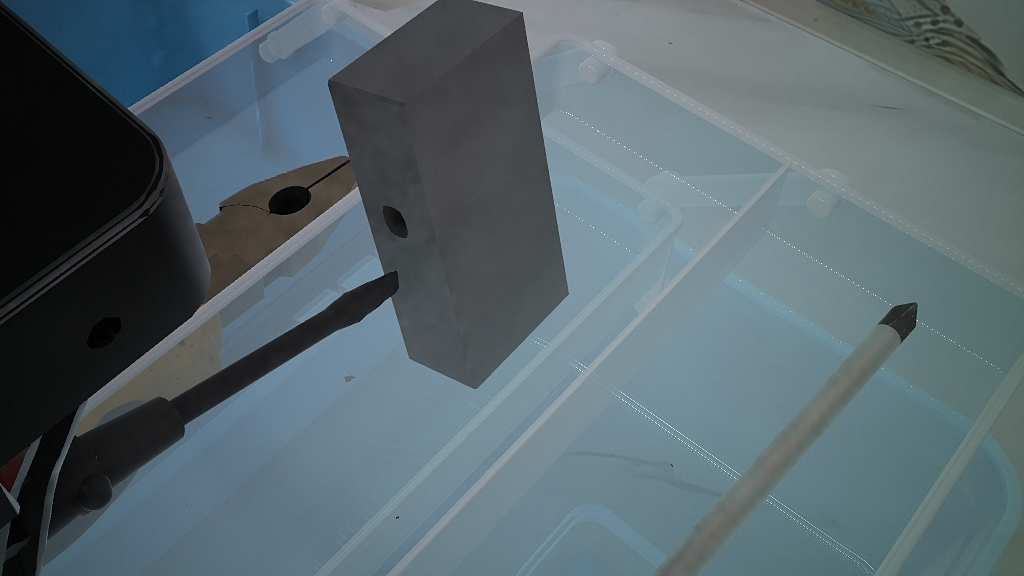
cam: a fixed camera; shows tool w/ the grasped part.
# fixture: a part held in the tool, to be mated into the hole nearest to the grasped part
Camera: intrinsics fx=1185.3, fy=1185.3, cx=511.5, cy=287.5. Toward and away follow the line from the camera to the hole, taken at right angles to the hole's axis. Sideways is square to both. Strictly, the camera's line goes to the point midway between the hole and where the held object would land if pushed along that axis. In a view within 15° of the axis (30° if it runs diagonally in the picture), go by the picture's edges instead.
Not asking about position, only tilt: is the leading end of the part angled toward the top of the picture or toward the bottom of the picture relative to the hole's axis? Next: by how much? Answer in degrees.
Down, 9°
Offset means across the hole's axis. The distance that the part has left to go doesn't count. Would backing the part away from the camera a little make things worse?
Yes
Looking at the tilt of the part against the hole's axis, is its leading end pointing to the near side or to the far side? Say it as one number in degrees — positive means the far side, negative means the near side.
6
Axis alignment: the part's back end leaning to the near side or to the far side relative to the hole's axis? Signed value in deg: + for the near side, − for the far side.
6
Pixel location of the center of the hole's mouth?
(395, 222)
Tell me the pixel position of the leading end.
(397, 280)
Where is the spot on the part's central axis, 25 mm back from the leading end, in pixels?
(289, 344)
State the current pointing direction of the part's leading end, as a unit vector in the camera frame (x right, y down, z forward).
[0.65, -0.43, 0.62]
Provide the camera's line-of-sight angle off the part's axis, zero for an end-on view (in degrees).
56°
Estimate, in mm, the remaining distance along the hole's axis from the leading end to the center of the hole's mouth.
4.7 mm
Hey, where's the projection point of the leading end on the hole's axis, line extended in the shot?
(377, 237)
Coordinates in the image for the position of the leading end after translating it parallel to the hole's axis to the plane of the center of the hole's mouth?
(414, 264)
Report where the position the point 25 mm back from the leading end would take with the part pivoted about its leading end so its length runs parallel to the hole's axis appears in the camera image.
(299, 367)
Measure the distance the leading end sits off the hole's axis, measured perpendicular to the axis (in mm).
9.4 mm
